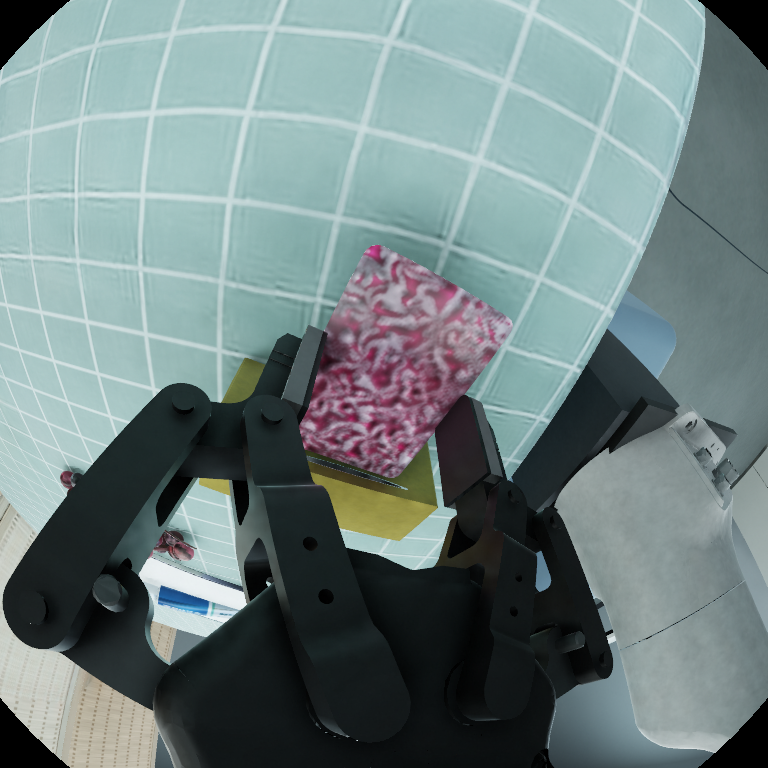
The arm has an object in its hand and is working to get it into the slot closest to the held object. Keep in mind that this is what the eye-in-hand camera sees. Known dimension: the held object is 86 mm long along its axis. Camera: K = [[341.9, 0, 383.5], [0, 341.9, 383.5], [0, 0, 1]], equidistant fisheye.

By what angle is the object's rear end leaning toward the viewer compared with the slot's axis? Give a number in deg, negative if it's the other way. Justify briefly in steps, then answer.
Leading end at (337, 460)
50 mm back along its center line: (394, 371)
If it were straight, that would be at (392, 374)
The difference has a component of 4.8 px away from the viewer
At about 1.41 px/mm, that's 4.8 / 1.41 = 3.4 mm
Its rear end leans asin(3.4 / 50) = 4° that way, so its leading end points toward the viewer
So: -4

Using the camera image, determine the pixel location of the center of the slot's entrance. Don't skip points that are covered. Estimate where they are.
(341, 468)

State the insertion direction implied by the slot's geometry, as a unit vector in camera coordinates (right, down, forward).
[-0.45, 0.72, 0.52]

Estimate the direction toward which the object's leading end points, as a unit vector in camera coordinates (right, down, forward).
[-0.47, 0.75, 0.47]

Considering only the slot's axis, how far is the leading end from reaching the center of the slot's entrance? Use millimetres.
2.2 mm

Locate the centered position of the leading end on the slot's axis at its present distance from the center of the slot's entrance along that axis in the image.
(343, 465)

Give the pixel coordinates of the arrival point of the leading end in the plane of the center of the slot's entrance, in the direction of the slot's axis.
(335, 463)
